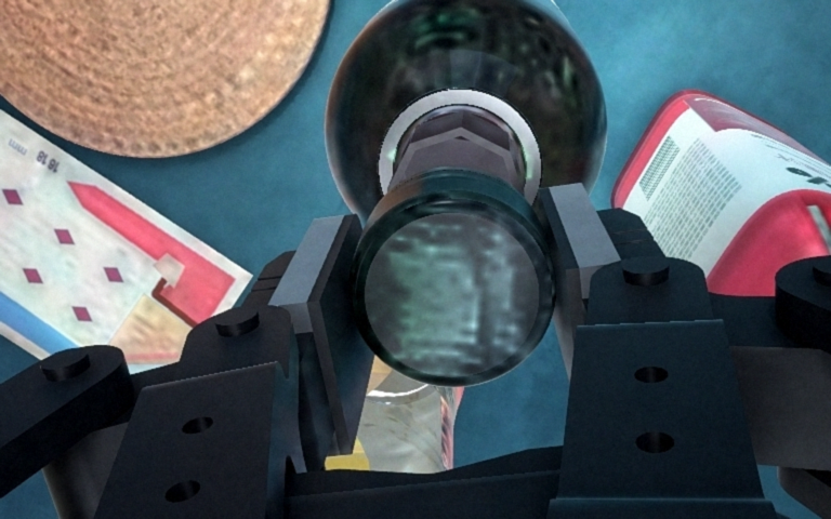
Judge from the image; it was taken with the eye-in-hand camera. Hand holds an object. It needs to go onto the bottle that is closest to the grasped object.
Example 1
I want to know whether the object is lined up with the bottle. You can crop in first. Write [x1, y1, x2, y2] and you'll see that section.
[220, 50, 620, 450]
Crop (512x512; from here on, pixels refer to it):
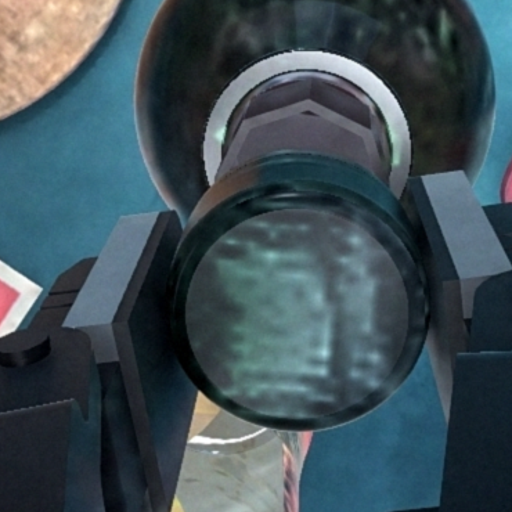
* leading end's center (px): (298, 264)
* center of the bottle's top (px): (301, 186)
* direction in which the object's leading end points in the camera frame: [0.05, -0.30, 0.95]
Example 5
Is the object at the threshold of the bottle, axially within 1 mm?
no
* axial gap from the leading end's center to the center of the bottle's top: 18 mm
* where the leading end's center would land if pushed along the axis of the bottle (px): (303, 219)
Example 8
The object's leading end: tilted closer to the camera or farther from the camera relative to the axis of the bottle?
farther
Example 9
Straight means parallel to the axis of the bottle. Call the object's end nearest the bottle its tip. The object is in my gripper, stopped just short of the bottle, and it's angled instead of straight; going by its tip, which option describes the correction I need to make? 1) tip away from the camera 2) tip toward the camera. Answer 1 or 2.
2
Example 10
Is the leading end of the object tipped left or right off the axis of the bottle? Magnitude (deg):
1.3° left
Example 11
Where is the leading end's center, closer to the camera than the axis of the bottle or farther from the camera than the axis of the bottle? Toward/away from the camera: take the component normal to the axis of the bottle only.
farther
